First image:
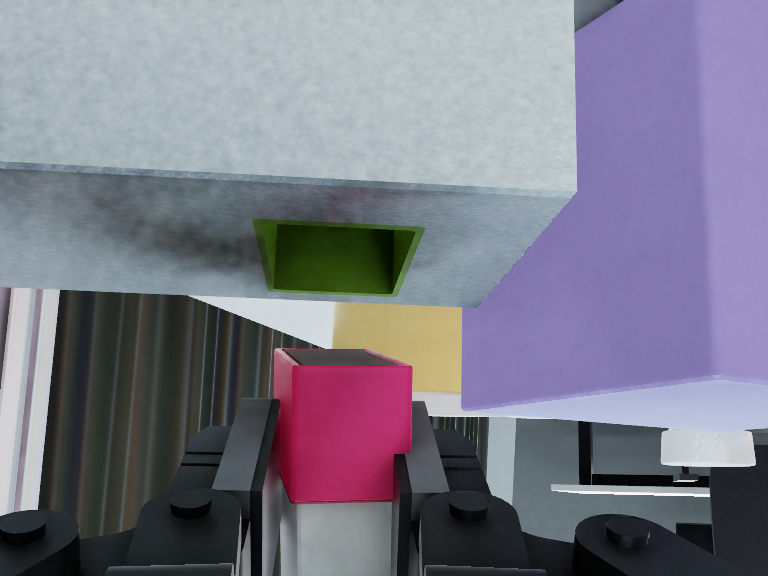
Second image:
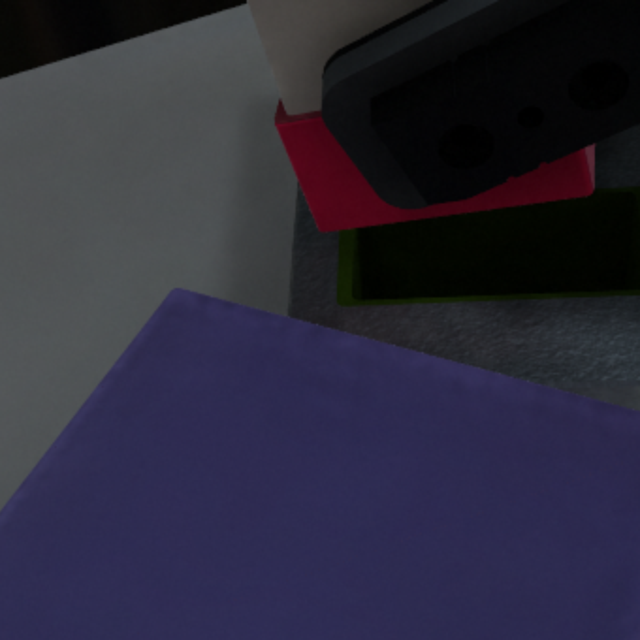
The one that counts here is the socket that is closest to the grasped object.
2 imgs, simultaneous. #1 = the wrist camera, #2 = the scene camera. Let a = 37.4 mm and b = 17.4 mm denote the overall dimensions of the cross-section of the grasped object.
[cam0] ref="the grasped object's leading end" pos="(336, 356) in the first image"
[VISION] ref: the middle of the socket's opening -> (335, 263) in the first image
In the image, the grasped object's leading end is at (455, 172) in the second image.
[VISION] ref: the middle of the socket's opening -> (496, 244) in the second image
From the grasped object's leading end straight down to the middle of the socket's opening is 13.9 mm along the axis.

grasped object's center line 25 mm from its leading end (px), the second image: (409, 20)
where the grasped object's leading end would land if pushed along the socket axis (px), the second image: (456, 250)
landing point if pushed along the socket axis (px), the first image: (339, 272)
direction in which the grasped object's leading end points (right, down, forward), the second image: [0.34, 0.65, 0.68]
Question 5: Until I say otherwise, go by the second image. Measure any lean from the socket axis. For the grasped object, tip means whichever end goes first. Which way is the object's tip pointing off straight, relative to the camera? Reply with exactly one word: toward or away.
away
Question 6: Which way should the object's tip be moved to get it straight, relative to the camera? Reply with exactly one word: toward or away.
toward
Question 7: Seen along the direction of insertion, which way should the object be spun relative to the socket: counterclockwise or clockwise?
It should be spun counterclockwise.
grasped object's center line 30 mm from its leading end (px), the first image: (332, 541)
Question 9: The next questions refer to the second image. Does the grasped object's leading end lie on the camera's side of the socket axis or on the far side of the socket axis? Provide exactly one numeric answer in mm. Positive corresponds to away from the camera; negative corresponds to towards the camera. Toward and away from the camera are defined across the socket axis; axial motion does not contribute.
-1.0
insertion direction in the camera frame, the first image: [0.03, -0.97, 0.22]
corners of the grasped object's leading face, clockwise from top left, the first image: (274, 348), (369, 348), (414, 365), (292, 365)
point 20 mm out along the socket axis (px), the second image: (498, 130)
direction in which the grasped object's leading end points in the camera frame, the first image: [0.02, -1.00, 0.00]
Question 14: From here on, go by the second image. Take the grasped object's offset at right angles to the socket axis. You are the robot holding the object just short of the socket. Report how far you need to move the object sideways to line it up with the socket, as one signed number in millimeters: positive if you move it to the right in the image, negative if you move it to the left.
+5.6 mm
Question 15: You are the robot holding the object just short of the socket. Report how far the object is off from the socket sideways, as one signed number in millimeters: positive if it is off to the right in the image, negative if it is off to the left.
-5.6 mm
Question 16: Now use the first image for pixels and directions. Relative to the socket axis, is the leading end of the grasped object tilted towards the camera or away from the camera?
towards
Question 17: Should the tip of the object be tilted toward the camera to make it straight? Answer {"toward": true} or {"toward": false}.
{"toward": false}
